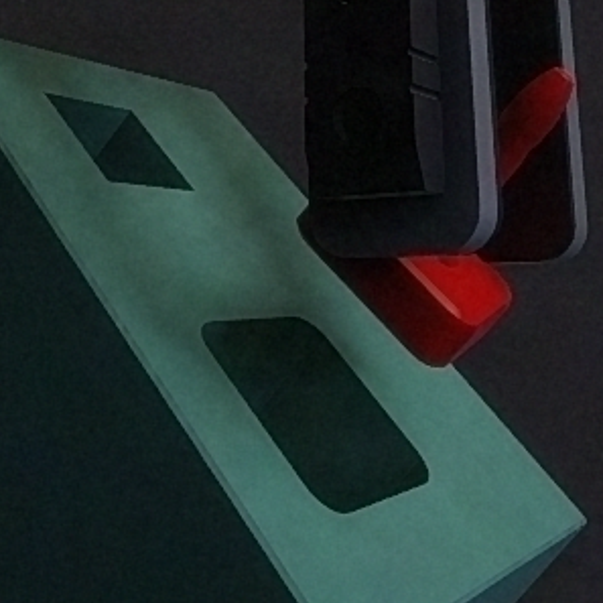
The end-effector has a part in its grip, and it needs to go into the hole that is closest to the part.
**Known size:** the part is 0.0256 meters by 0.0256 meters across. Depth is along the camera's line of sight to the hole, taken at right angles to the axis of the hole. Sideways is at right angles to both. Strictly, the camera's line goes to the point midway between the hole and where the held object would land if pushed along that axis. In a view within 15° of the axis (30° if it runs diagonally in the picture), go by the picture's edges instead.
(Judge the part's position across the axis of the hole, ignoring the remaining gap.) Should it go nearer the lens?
Yes

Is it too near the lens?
No

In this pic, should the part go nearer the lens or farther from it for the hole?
Nearer

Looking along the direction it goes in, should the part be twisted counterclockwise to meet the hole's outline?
No.

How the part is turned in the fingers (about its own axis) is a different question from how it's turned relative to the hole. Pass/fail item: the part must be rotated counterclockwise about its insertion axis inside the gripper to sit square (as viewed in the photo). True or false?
False

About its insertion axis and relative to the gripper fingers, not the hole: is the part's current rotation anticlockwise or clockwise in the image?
anticlockwise

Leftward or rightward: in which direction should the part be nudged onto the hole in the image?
Rightward

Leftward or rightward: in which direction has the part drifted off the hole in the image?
Leftward
